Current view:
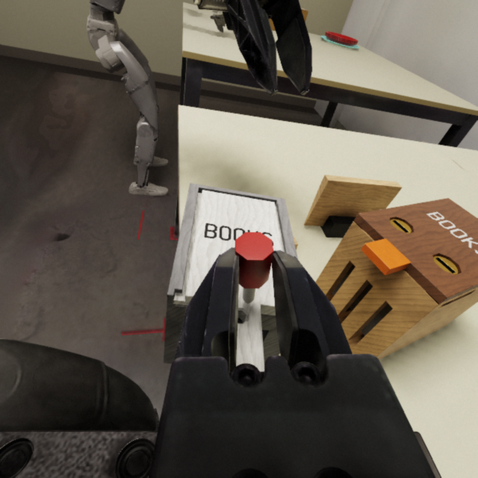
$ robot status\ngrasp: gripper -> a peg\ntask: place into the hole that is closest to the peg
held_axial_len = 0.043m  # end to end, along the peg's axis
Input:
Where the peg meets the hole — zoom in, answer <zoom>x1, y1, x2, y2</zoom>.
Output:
<zoom>190, 230, 290, 330</zoom>
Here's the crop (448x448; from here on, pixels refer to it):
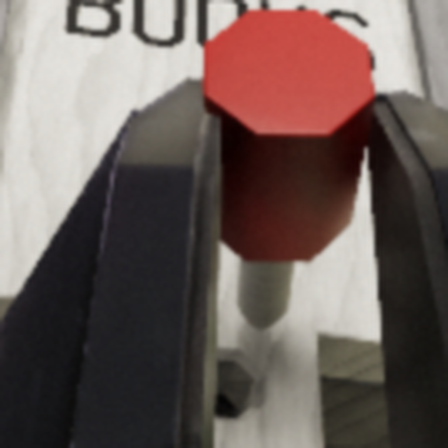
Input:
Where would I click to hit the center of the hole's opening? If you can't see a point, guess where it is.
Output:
[225, 383]
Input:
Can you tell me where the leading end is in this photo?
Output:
[260, 318]
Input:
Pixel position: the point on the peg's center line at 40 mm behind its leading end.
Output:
[286, 90]
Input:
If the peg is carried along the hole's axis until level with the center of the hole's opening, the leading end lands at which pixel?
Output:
[254, 334]
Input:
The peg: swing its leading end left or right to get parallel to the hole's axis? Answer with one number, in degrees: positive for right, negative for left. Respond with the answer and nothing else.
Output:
-8
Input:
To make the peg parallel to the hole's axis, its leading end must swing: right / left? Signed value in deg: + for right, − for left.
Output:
-8
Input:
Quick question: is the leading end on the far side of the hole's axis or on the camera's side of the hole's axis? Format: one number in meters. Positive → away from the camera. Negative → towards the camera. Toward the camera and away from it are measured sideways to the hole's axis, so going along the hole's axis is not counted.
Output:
0.0075
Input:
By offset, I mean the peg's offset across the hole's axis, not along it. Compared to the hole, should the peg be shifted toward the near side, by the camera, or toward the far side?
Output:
Toward the near side, 7.5 mm.
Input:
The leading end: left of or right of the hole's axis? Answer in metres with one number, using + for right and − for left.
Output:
0.0011
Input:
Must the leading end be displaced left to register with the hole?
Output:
yes
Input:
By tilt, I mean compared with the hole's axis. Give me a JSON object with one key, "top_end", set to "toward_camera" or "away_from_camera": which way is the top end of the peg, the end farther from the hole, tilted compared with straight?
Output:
{"top_end": "toward_camera"}
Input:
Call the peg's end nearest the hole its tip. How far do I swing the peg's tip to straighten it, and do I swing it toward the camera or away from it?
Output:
7°, toward the camera
